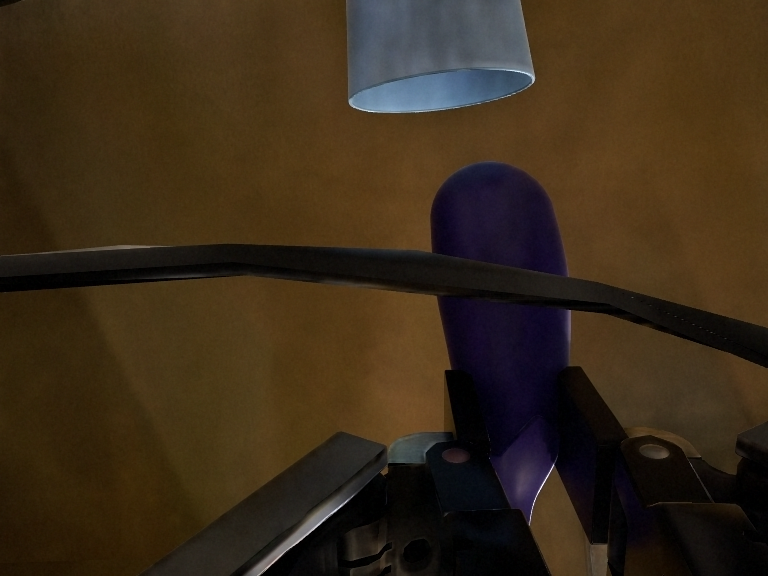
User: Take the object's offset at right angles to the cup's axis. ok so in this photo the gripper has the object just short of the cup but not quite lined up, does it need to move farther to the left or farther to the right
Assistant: farther to the left

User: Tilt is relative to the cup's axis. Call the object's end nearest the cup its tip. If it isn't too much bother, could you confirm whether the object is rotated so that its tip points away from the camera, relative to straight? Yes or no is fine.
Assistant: Yes

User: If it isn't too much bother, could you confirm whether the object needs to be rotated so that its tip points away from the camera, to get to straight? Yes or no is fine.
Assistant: No

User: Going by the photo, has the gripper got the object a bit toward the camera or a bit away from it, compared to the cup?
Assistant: A bit toward the camera, 8 mm.
